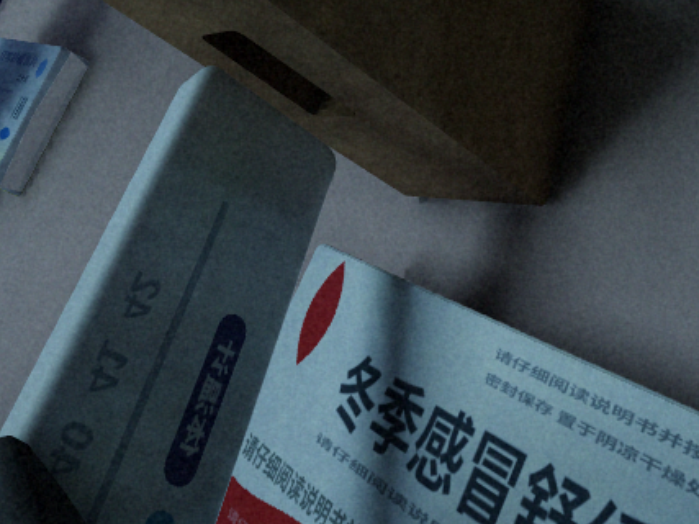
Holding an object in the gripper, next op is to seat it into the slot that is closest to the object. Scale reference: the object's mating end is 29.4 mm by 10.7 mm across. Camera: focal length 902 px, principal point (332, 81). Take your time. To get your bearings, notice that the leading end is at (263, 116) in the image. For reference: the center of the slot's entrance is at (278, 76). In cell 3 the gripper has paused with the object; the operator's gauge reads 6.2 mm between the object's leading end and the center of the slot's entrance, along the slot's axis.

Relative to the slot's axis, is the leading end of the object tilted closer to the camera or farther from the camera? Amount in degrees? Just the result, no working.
Farther, 18°

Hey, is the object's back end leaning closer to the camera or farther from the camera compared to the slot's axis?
Closer

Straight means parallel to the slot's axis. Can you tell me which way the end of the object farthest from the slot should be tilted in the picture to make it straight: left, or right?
Right

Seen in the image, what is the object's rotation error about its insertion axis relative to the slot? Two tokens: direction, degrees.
anticlockwise 12

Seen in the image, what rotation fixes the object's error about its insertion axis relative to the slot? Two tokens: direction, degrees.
clockwise 12

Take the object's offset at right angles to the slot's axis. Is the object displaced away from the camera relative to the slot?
Yes

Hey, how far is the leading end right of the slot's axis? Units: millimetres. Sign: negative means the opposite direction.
-0.1

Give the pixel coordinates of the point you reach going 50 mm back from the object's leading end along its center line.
(144, 398)

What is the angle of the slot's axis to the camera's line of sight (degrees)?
71°

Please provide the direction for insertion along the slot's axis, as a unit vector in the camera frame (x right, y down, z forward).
[0.31, -0.89, 0.34]

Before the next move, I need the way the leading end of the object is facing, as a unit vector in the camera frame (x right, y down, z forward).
[0.27, -0.73, 0.62]

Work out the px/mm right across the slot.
6.0

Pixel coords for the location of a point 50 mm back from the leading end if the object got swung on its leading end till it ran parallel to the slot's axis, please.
(153, 417)

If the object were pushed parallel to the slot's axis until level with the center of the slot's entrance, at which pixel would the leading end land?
(276, 83)

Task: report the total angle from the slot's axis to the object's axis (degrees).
18°
